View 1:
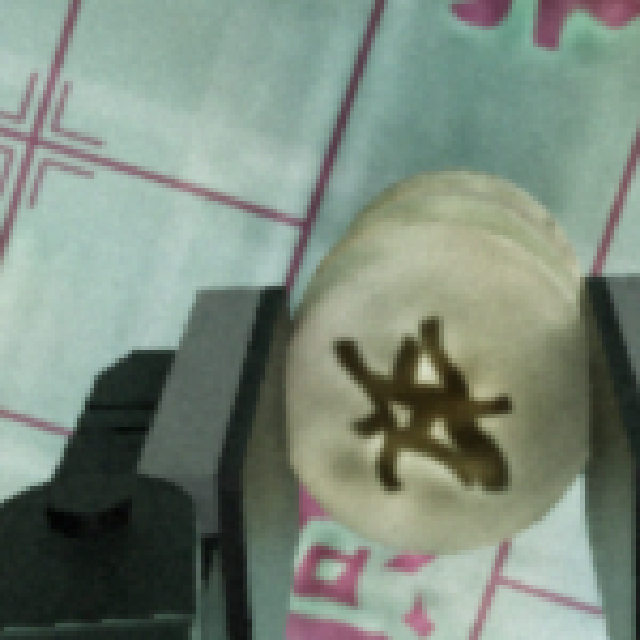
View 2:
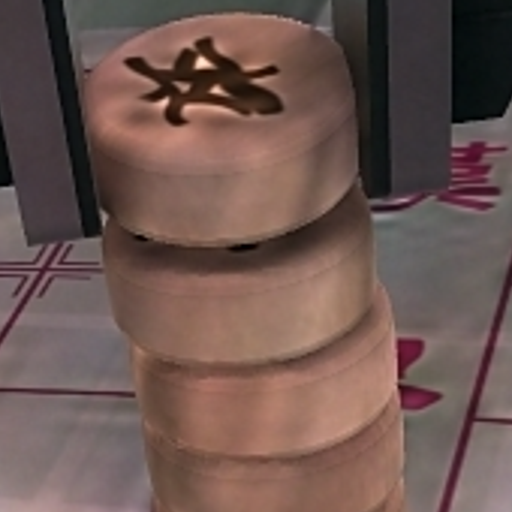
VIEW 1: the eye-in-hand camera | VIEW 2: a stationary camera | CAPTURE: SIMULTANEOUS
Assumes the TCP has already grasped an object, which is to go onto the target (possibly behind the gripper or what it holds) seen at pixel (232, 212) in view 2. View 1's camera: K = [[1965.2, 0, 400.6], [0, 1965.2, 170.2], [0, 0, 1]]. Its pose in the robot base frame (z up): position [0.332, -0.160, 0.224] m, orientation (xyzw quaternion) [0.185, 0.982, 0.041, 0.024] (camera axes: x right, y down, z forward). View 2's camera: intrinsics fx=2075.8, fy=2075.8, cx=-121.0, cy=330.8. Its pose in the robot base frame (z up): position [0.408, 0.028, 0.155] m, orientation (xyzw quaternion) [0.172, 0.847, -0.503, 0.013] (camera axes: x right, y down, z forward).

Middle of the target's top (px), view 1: (440, 355)
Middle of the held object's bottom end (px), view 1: (436, 367)
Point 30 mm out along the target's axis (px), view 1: (435, 435)
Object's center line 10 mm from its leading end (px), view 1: (438, 409)
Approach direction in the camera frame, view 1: [0.03, -0.09, 1.00]
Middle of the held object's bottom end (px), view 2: (224, 171)
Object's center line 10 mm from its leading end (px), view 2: (214, 79)
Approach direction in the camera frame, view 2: [0.20, 0.85, 0.49]
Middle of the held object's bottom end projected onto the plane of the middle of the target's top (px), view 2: (229, 213)
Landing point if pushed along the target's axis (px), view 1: (437, 357)
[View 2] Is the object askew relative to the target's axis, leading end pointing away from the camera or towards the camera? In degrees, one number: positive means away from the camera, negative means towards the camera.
8
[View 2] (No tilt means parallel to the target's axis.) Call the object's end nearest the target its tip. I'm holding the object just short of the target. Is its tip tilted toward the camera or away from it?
Away from the camera.
